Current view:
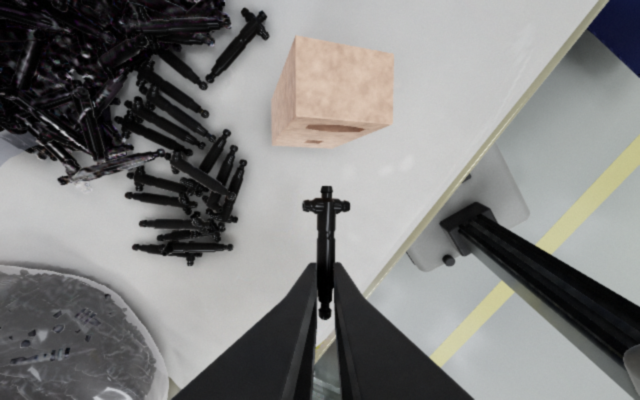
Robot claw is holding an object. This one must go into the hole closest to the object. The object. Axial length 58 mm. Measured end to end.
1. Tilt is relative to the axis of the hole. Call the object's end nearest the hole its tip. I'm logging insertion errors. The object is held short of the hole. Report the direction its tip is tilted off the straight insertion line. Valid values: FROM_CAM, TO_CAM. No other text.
FROM_CAM

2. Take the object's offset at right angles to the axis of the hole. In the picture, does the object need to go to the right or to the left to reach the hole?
It needs to go to the right.

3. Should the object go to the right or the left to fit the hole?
It should go to the right.
